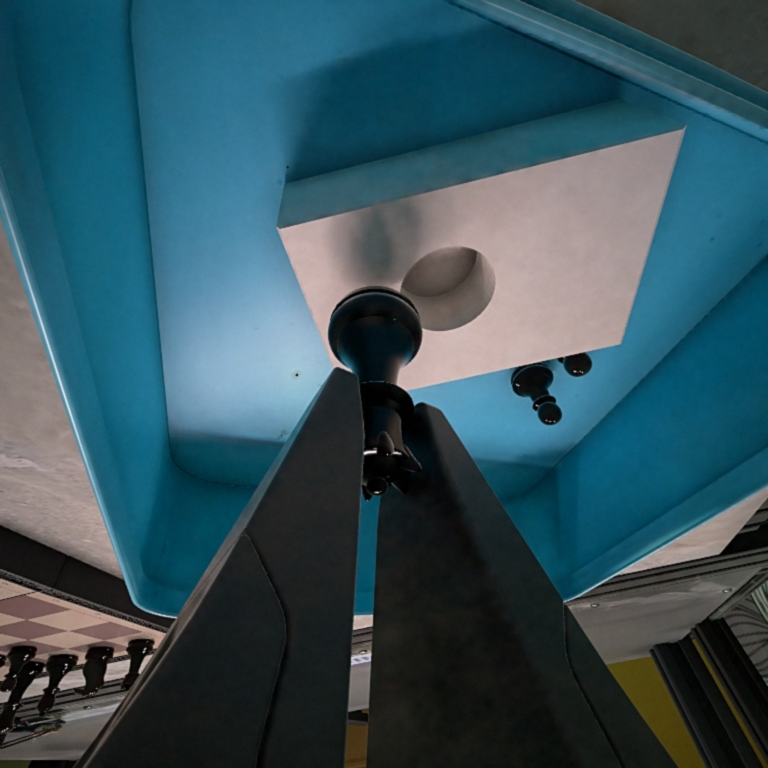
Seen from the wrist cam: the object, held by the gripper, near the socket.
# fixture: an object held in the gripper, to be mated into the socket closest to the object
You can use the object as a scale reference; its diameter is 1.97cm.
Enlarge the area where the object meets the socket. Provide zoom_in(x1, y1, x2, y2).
zoom_in(130, 160, 560, 590)
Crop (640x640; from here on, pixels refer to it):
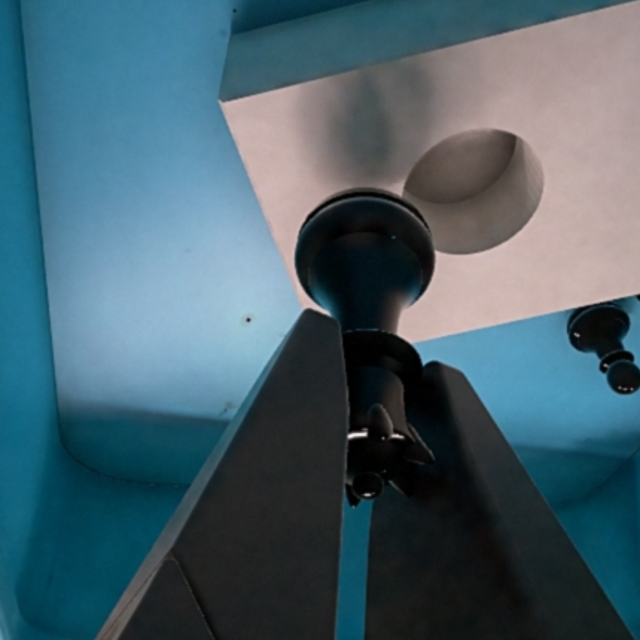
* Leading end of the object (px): (364, 242)
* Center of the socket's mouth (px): (472, 197)
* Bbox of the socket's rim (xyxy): [401, 128, 544, 254]
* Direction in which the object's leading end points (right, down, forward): [-0.02, -0.70, 0.71]
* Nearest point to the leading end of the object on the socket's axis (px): (490, 240)
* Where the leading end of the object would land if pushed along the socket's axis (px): (357, 198)
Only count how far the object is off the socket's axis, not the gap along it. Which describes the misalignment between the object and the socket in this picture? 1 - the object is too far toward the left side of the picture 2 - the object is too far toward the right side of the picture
1
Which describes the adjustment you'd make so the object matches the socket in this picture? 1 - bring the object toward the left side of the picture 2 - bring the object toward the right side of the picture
2
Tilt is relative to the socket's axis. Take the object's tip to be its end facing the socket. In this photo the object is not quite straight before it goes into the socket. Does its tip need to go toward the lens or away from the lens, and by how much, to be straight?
Toward the lens, 2°
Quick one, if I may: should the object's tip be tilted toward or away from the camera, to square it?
Toward
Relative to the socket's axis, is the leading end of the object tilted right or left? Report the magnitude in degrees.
5° right
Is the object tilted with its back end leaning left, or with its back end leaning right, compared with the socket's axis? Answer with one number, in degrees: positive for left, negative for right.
5
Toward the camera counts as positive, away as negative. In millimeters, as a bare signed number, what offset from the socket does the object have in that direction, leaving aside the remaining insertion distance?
6.3
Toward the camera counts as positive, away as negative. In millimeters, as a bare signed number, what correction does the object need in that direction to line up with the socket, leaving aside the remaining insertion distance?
-6.3
